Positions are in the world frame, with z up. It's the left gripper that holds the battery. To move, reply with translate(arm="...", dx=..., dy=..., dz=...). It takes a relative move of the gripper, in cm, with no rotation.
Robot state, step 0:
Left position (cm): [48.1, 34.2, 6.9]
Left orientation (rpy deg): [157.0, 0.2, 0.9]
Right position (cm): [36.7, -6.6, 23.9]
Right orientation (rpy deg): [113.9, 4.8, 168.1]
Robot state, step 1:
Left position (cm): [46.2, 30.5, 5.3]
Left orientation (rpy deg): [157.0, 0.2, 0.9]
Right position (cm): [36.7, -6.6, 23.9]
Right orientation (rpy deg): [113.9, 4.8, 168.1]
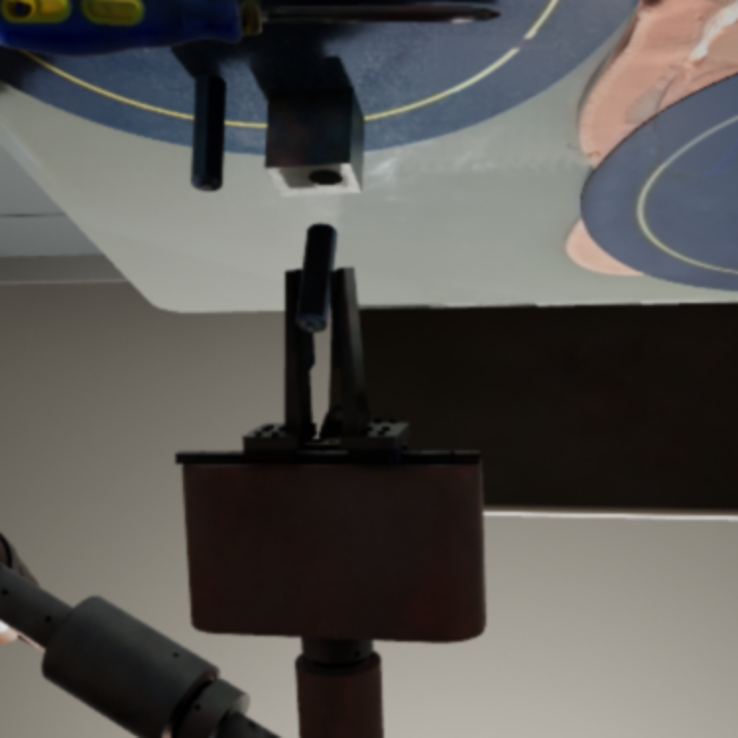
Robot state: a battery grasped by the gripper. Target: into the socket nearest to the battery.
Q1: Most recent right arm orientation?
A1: [113.9, 4.8, 168.1]
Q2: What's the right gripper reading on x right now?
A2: 36.7
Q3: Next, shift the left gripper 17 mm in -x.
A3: translate(arm="left", dx=-1.7, dy=0.0, dz=0.0)
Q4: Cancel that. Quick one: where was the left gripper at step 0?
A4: [48.1, 34.2, 6.9]
